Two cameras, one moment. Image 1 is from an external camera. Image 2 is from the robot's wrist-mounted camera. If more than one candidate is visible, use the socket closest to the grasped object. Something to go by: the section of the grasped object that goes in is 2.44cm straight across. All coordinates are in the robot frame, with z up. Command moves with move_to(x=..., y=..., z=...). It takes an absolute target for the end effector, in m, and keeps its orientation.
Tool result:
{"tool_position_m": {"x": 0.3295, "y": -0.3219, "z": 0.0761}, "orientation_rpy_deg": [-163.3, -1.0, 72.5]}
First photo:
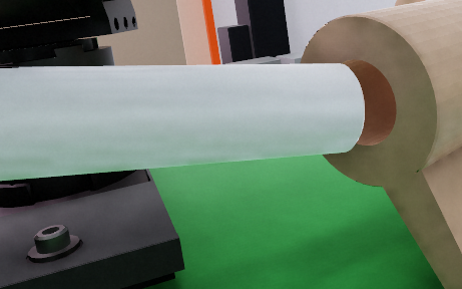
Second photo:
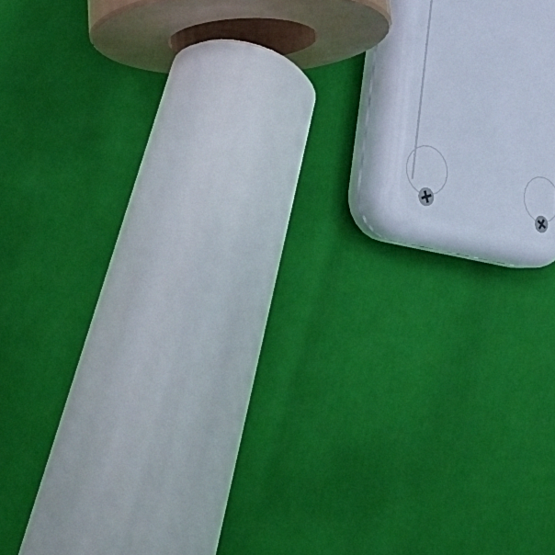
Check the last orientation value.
[-163.3, -1.0, 72.5]
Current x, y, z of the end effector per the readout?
{"x": 0.3295, "y": -0.3219, "z": 0.0761}
